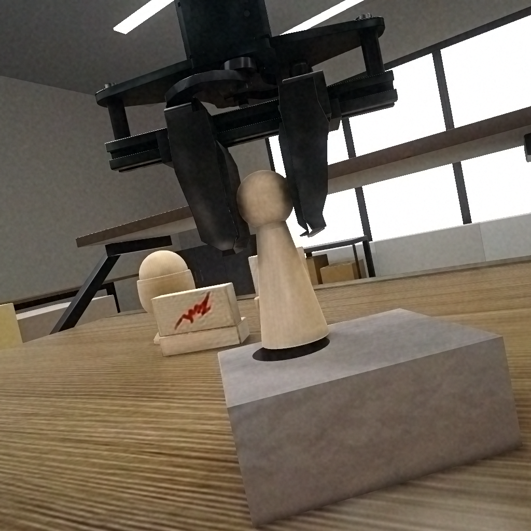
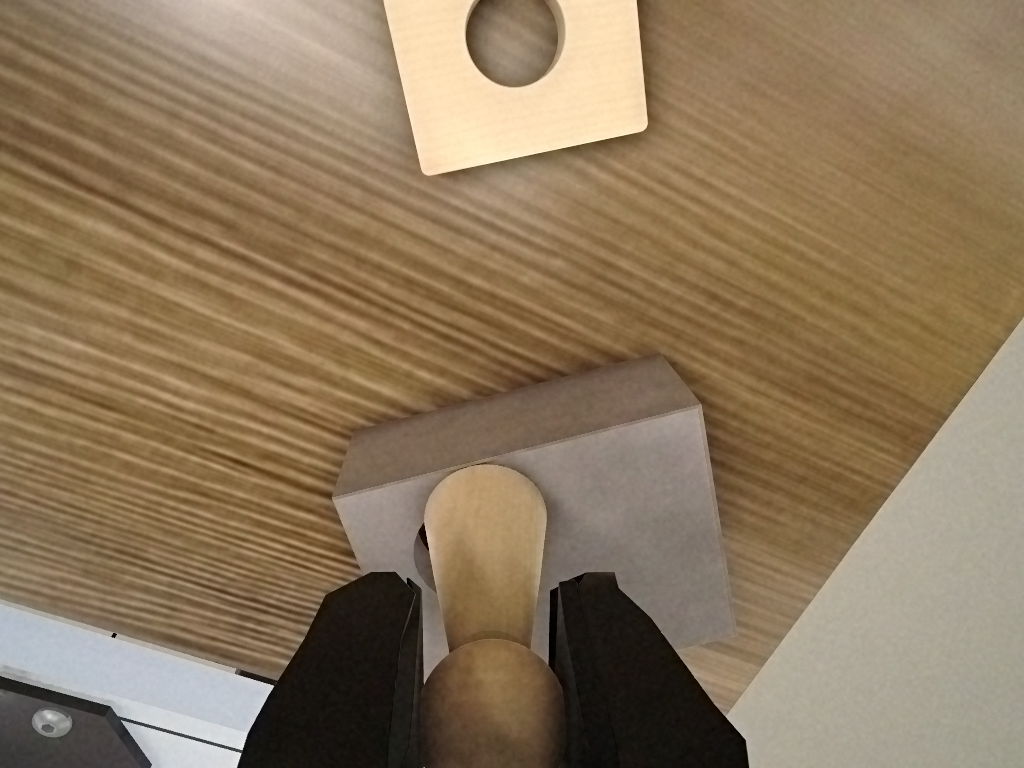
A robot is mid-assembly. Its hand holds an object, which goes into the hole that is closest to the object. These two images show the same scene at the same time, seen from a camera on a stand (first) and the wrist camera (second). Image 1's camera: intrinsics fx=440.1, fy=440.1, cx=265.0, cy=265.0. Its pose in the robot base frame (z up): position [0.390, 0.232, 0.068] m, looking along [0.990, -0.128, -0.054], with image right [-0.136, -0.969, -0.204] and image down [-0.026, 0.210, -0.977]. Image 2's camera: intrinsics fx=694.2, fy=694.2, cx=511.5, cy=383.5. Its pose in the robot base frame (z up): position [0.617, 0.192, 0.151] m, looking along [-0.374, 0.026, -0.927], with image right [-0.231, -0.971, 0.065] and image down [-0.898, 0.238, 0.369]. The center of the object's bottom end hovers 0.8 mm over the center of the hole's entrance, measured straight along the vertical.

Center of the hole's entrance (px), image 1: (290, 348)
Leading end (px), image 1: (295, 338)
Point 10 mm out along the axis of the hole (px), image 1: (284, 319)
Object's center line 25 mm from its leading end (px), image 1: (280, 269)
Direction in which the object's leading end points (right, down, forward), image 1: [0.22, 0.98, 0.04]
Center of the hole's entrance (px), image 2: (478, 552)
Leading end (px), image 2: (485, 518)
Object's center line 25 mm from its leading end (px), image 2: (488, 598)
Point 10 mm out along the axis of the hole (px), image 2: (479, 583)
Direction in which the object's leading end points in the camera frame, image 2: [-0.05, -0.36, 0.93]
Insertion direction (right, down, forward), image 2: [-0.07, -0.37, 0.93]
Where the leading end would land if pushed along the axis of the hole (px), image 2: (485, 516)
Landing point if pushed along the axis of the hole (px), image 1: (296, 340)

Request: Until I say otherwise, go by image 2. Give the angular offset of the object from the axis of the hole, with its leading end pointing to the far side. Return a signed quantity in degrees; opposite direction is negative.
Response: 1

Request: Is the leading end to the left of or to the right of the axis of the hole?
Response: Right

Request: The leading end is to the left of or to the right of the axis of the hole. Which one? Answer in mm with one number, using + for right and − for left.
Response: 1.8

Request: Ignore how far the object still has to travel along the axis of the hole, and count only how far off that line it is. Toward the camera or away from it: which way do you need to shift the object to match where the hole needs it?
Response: Away

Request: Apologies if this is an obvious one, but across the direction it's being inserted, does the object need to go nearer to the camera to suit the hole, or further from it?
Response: further

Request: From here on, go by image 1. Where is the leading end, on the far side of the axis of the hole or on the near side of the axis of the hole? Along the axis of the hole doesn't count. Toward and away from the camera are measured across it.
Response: Far side

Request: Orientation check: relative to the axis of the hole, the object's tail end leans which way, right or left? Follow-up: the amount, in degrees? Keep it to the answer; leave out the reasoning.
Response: 1° left
